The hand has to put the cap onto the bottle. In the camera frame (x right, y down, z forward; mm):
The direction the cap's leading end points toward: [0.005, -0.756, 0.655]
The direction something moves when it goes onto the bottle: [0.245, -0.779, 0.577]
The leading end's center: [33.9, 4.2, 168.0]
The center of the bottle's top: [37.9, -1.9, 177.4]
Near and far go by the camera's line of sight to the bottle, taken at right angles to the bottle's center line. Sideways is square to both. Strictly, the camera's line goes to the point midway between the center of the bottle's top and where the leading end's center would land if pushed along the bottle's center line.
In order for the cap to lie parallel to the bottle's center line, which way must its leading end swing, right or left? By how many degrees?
14° right
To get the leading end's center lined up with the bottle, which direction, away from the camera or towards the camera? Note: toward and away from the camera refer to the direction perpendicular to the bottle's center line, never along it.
away
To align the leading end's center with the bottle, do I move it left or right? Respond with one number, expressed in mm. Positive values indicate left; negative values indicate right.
-1.0
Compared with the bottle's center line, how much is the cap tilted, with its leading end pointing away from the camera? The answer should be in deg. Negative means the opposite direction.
+4
